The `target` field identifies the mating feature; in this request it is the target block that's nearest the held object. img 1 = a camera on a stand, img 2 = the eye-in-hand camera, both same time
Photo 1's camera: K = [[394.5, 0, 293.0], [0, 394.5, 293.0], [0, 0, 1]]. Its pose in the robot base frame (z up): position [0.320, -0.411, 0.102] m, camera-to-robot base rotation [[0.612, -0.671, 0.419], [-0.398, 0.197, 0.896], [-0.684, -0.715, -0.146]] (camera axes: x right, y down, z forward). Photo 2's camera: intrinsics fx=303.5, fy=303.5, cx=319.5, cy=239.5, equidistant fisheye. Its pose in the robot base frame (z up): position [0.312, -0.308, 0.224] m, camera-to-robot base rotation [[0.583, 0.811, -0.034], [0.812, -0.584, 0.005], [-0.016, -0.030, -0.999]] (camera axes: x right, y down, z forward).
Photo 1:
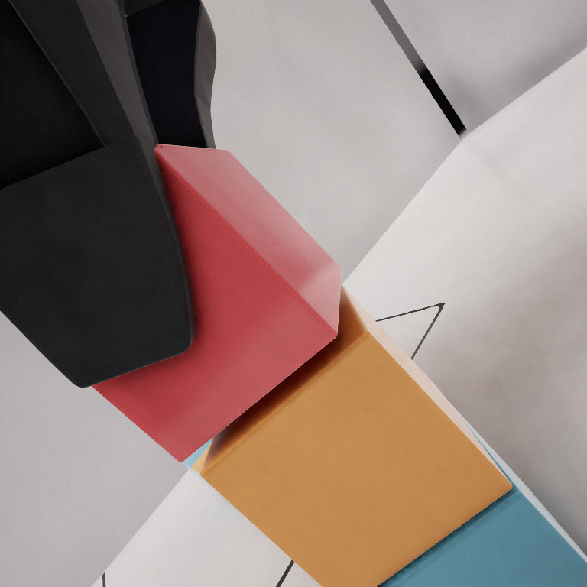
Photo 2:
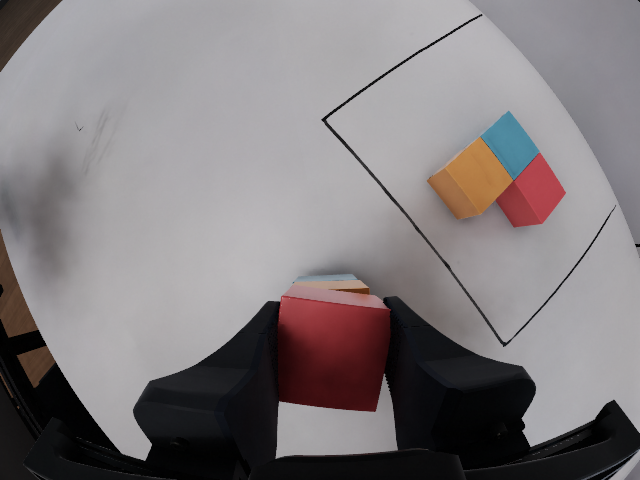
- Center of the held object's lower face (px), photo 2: [328, 331]
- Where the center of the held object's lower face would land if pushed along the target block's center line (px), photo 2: [328, 329]
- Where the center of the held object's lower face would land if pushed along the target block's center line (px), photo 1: [282, 362]
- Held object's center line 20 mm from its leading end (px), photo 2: [329, 343]
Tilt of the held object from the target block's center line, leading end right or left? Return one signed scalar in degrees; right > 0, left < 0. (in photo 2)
0
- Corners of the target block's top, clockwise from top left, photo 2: [285, 289], [370, 287], [370, 365], [289, 368]
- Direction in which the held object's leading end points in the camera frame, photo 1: [0.70, 0.70, 0.14]
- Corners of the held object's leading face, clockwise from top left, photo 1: [237, 362], [343, 269], [339, 336], [179, 465]
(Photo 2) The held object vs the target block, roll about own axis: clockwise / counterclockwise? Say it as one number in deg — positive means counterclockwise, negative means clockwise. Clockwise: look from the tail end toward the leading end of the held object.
-10
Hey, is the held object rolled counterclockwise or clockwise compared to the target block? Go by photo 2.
Clockwise
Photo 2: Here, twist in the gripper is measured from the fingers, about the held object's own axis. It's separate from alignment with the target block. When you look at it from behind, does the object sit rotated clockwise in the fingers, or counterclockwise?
clockwise
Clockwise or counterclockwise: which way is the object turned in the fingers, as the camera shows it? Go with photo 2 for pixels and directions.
clockwise
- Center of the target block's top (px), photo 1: [282, 362]
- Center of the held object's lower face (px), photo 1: [273, 353]
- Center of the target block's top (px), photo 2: [329, 329]
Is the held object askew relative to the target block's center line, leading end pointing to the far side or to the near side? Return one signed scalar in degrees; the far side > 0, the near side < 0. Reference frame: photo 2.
1
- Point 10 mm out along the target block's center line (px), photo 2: [329, 335]
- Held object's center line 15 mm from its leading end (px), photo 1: [223, 305]
